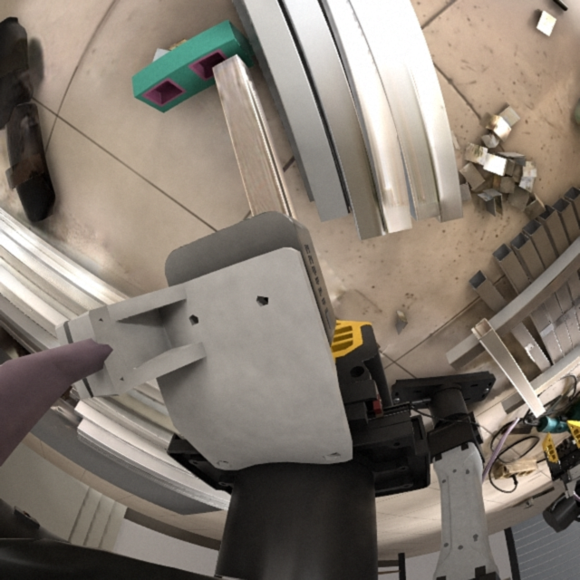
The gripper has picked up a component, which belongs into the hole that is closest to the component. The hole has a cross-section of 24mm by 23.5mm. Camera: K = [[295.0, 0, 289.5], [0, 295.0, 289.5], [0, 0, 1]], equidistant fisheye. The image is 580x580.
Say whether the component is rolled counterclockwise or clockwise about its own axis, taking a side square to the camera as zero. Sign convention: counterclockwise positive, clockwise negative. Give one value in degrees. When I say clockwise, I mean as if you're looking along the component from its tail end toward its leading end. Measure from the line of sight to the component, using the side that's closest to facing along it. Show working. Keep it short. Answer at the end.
Across its leading end, its midline runs from [218, 74] to [243, 62]
Square to the camera, that would run from [217, 72] to [244, 64]
So it's rolled about 17° counterclockwise
Answer: +17
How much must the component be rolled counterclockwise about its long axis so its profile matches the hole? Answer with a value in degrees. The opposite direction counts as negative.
-3
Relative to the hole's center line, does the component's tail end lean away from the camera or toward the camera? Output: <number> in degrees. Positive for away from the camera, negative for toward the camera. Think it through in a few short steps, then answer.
If it were straight, the component would be seen about 50° from end-on
It's seen about 45° from end-on
Its tail end leans 50 - 45 = 5° toward the camera, so its leading end points away from the camera
Answer: -5
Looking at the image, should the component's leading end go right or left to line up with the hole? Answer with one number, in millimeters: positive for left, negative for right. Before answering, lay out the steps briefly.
Leading end at [230, 68], hole at [211, 65]
Gap along the axis ≈ 9.4 mm
Pushed straight in, it lands at [228, 60]
Its miss has a component of 17.4 px right
Scale that way ≈ 1.26 px/mm
Offset = 17.4 / 1.26 = 13.8 mm
Answer: +13.8
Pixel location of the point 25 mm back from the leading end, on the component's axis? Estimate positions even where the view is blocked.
[237, 89]
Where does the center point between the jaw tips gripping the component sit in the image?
[313, 332]
